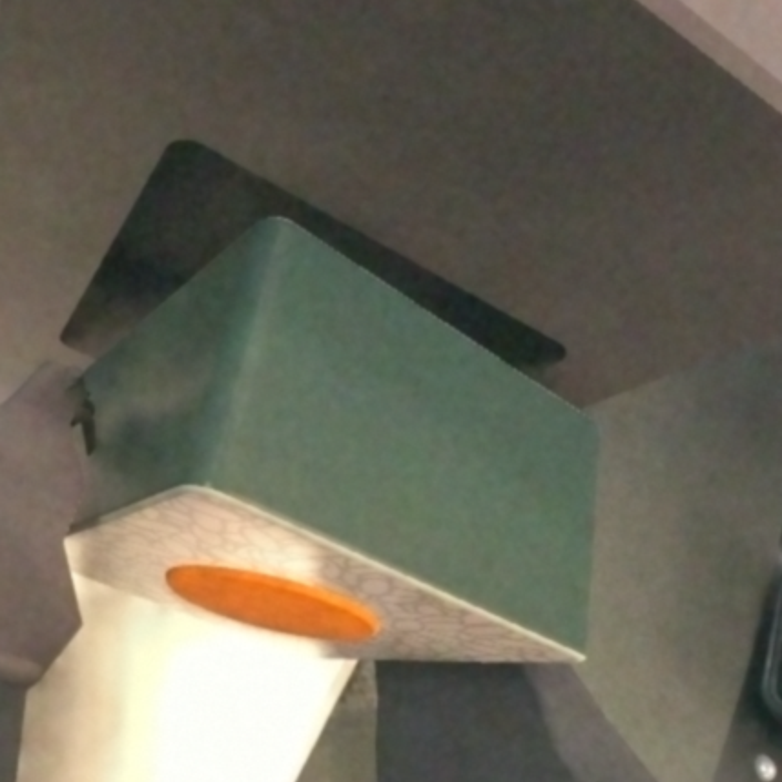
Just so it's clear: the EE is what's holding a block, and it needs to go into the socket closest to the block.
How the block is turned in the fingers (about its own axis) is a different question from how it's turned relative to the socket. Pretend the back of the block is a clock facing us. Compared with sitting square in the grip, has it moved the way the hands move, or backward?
It has moved backward, 3°.
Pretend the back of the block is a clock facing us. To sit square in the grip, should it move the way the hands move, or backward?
It should move the way the hands move, 3°.
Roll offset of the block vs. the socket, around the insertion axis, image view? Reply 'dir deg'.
cw 6
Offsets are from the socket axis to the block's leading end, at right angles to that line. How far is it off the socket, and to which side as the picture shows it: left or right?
4.8 mm to the right
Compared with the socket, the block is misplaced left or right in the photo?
Right
